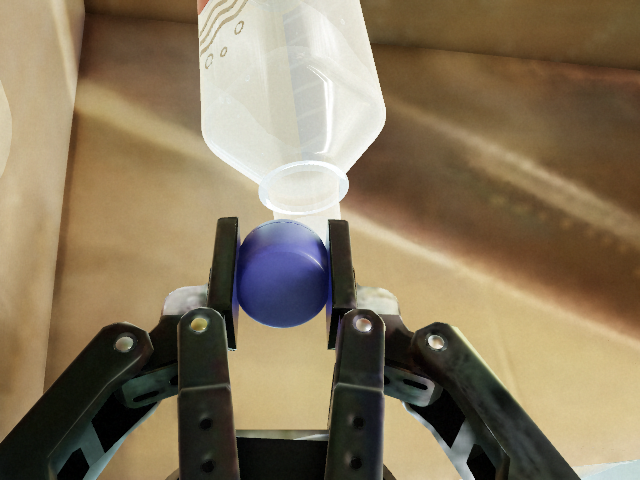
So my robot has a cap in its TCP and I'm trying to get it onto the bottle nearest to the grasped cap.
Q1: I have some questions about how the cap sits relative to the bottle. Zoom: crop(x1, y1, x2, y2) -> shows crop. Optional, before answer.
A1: crop(140, 130, 350, 340)
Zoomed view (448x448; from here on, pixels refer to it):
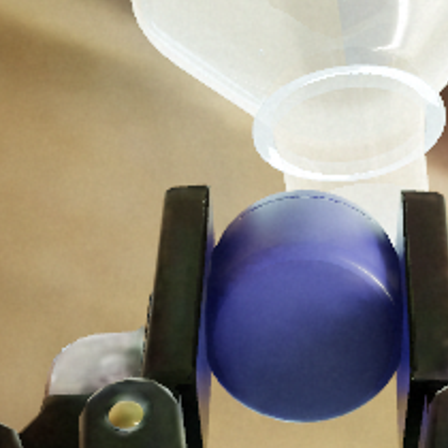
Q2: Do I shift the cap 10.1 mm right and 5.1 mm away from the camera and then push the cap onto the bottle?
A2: No. Tilt the cap's back end 37.4° away from the camera, pivoting on its leading end. Then make that move, and guide it straight on.
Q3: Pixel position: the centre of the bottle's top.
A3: (362, 220)
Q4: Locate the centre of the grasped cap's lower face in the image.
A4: (305, 274)
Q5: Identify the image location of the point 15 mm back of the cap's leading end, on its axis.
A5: (304, 318)
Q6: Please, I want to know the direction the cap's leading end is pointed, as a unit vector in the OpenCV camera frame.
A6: [-0.06, -0.40, 0.92]
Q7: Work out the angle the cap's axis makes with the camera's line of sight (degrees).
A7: 25.3
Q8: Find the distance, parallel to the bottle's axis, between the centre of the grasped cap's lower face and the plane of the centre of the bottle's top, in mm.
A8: 11.2 mm
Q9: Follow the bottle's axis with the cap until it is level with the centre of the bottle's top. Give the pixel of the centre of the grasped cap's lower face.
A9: (298, 212)
